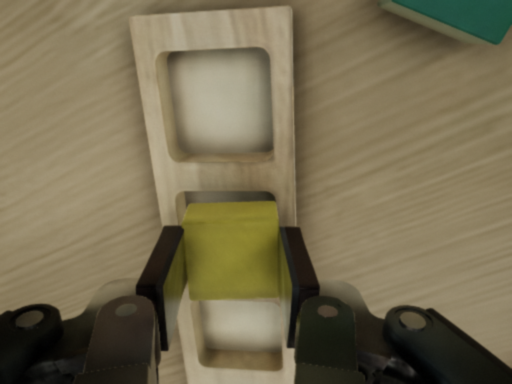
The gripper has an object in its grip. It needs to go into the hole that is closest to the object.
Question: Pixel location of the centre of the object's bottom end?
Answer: x=234, y=239
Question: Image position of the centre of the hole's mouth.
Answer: x=228, y=236
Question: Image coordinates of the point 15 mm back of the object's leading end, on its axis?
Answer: x=232, y=260
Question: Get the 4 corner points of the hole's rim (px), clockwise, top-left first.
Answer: x=173, y=191, x=275, y=191, x=278, y=279, x=185, y=276
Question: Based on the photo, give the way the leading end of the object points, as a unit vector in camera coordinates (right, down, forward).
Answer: [-0.02, -0.36, 0.93]
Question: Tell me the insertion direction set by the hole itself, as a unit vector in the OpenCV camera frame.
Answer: [0.12, -0.38, 0.92]
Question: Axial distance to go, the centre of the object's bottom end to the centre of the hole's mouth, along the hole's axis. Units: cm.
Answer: 0.75 cm
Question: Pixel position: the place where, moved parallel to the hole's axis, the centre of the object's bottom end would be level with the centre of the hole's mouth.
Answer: x=237, y=229
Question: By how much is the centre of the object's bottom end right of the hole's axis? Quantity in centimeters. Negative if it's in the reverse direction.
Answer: +0.25
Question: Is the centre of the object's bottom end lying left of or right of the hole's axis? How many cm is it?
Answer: right, 0.25 cm
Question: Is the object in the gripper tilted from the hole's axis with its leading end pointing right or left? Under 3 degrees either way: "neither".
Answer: left
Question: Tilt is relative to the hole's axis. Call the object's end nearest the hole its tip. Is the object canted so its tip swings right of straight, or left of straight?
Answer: Left
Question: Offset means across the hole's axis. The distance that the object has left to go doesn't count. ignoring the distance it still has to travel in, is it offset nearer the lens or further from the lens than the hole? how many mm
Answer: nearer the lens, 4.6 mm
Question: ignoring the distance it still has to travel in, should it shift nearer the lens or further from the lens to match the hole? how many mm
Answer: further from the lens, 4.6 mm
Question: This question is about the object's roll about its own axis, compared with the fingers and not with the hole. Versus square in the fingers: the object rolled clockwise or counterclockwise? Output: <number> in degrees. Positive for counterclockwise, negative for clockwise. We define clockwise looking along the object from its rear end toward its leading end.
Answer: +3
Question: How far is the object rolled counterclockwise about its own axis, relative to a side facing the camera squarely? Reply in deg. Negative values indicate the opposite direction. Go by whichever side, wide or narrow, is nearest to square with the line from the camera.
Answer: +7
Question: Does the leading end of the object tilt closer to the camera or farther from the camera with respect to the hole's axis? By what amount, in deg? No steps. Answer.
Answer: farther, 4 degrees
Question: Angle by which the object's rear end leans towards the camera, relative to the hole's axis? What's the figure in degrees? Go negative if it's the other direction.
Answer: +4
